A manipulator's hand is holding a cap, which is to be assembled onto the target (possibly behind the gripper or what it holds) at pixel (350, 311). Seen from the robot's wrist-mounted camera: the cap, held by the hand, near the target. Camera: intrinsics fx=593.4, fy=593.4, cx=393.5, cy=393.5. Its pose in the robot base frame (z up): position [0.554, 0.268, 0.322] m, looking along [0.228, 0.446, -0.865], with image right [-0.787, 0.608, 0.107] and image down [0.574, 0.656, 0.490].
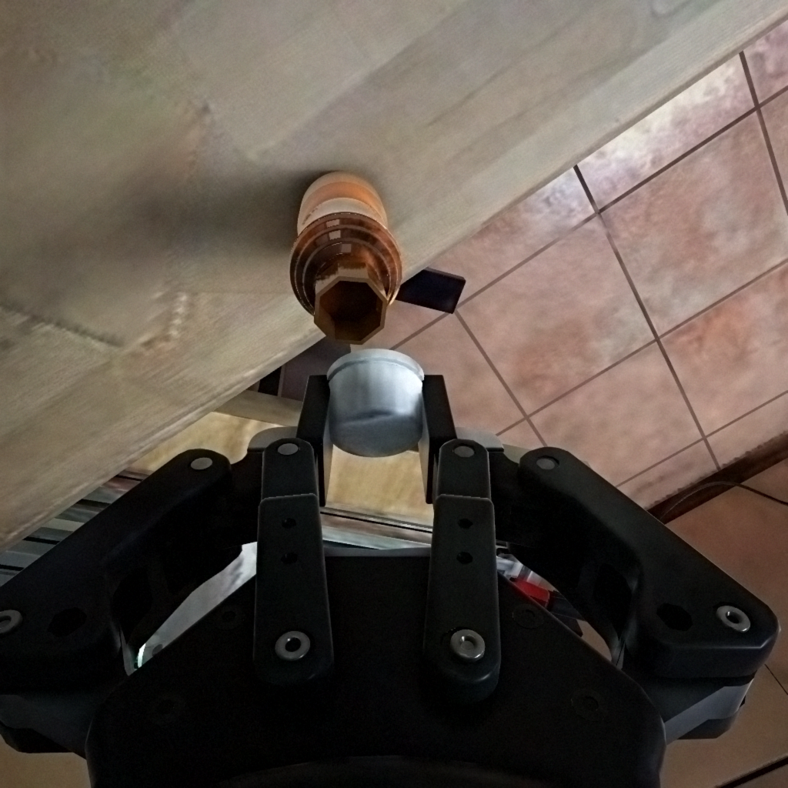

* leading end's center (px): [375, 379]
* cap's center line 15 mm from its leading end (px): [375, 420]
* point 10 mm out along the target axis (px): [351, 323]
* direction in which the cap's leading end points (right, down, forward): [-0.02, -0.81, 0.58]
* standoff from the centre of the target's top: 18.7 mm
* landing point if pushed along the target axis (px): [371, 352]

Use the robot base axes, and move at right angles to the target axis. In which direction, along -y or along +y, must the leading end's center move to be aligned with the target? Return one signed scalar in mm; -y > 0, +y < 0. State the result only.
+15.5

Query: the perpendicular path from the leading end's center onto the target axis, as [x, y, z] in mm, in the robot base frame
[-4.1, -15.5, 0.0]

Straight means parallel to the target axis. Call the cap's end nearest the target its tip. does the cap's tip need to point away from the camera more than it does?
yes

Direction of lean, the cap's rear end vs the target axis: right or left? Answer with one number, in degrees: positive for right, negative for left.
-7

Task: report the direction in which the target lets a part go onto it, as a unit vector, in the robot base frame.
[0.00, 0.00, -1.00]

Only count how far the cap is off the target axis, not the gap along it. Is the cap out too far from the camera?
Yes

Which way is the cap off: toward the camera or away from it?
Away from the camera, 15.4 mm.
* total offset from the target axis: 16.0 mm
